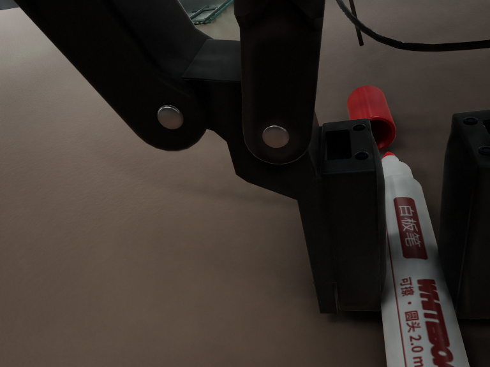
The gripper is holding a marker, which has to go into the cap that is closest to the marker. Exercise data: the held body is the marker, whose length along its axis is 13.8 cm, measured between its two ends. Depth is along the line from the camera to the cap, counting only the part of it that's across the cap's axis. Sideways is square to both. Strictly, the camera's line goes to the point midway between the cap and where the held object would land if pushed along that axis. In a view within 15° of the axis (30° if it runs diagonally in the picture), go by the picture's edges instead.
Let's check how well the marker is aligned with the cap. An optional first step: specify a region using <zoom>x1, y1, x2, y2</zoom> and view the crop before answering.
<zoom>330, 90, 450, 210</zoom>
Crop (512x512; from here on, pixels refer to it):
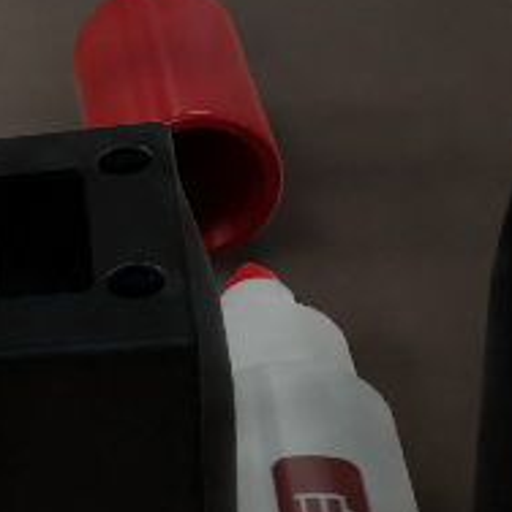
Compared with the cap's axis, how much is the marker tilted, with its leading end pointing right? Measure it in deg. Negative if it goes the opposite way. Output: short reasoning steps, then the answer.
Leading end at [248, 270]
20 mm back along its center line: [274, 408]
If it were straight, that would be at [290, 409]
The difference has a component of 15.8 px left
At about 13.3 px/mm, that's 15.8 / 13.3 = 1.2 mm
Its tail end leans asin(1.2 / 20) = 3° that way, so its leading end points right
So: 3
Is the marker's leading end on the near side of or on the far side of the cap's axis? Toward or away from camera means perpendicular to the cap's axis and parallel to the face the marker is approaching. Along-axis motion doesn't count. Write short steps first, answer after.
Leading end at [248, 270], cap at [190, 192]
Gap along the axis ≈ 11.4 mm
Pushed straight in, it lands at [228, 203]
Its miss has a component of 21.1 px to the far side
Scale that way ≈ 8.83 px/mm
Offset = 21.1 / 8.83 = 2.4 mm
So: far side
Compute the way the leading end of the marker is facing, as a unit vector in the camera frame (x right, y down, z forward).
[0.18, -0.61, 0.77]
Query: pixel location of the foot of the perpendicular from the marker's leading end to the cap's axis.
[208, 258]
